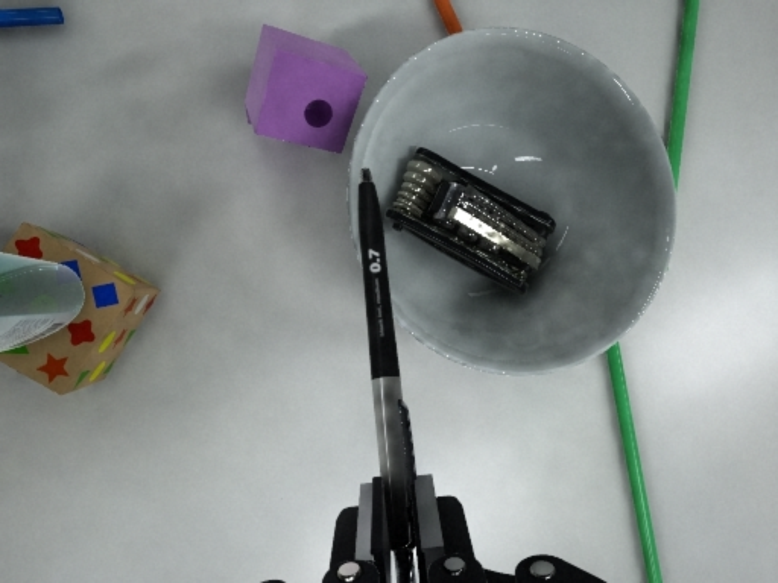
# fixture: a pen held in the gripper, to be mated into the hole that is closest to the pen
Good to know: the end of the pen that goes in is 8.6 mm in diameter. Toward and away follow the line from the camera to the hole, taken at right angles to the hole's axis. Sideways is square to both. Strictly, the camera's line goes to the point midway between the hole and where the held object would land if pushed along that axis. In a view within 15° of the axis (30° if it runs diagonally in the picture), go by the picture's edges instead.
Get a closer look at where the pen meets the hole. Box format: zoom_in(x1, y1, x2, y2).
zoom_in(220, 90, 420, 290)
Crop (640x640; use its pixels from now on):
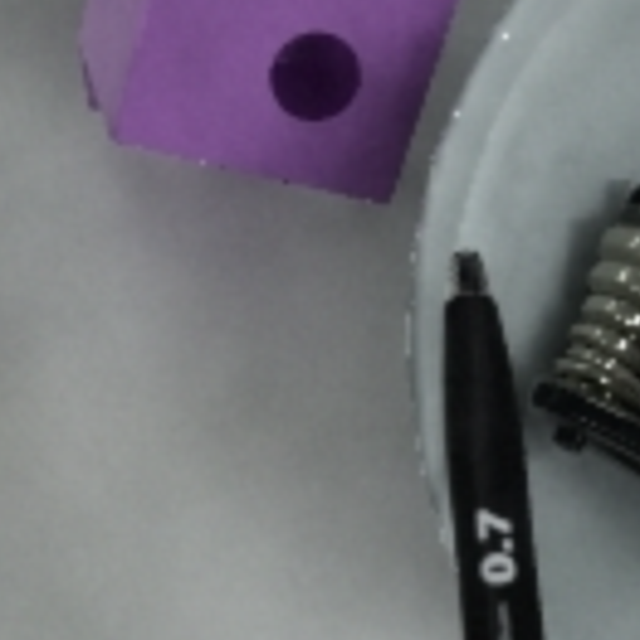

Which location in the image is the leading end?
[464, 255]

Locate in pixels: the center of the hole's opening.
[315, 77]

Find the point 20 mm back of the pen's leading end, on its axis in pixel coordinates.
[480, 411]

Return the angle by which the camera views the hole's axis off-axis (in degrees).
24 deg

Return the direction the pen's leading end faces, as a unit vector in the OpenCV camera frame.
[-0.10, -0.93, 0.34]

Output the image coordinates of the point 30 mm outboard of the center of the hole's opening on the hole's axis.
[366, 167]

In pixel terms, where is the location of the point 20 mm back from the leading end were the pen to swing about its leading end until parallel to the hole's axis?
[516, 339]

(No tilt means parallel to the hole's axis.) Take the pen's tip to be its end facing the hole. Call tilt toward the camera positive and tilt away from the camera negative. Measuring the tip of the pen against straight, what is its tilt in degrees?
+25°

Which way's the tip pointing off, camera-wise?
Toward the camera.

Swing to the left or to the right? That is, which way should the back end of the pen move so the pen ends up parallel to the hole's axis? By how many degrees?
right, 21 deg

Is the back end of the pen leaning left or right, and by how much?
Left, 21°
